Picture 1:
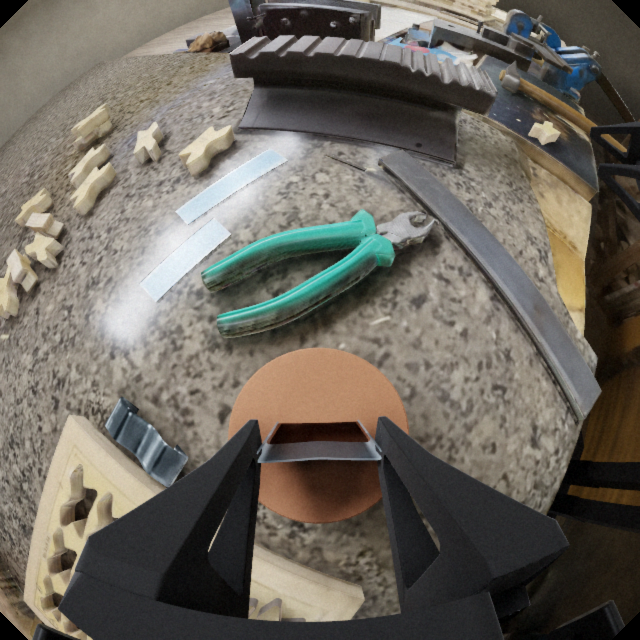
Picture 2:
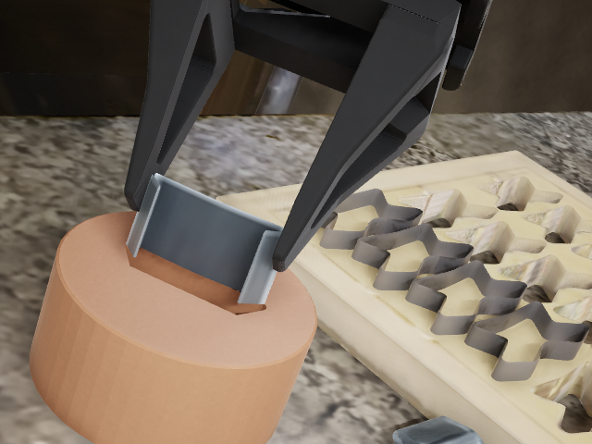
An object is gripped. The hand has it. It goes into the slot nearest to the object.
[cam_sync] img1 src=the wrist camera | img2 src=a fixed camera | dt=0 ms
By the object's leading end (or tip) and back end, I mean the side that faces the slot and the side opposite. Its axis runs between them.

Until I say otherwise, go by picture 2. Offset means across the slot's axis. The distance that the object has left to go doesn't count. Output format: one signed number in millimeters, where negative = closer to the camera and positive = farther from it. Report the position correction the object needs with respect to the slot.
1.7
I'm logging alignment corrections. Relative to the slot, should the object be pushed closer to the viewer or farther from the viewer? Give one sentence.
It should be pushed farther from the viewer.
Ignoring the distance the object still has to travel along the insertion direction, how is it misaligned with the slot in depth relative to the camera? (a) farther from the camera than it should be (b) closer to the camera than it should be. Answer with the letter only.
b
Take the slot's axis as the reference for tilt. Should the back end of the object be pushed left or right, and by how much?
Left, 2°
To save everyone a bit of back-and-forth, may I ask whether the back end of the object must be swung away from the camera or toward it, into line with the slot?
Toward
